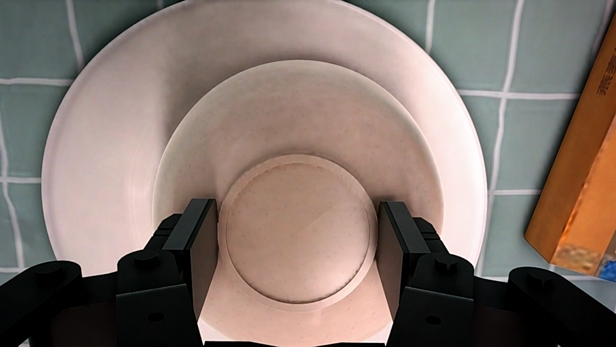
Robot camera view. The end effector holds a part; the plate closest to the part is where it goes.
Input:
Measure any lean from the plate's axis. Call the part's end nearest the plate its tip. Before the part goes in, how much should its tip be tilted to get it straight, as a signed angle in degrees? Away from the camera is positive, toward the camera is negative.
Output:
-12°
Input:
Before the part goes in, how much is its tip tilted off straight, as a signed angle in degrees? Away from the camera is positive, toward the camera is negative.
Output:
+12°
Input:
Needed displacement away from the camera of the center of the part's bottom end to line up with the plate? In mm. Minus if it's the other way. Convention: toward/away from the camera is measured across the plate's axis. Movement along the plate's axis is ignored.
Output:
18
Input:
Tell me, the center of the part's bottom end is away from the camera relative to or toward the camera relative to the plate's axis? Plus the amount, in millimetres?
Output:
18 mm toward
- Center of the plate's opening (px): [269, 220]
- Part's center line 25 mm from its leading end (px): [298, 214]
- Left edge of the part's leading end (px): [158, 194]
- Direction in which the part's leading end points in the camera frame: [-0.01, -0.11, 0.99]
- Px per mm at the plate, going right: 2.1
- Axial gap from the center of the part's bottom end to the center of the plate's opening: 21 mm
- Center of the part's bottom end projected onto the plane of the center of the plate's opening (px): [298, 185]
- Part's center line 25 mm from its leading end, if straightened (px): [299, 228]
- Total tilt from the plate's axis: 12 degrees
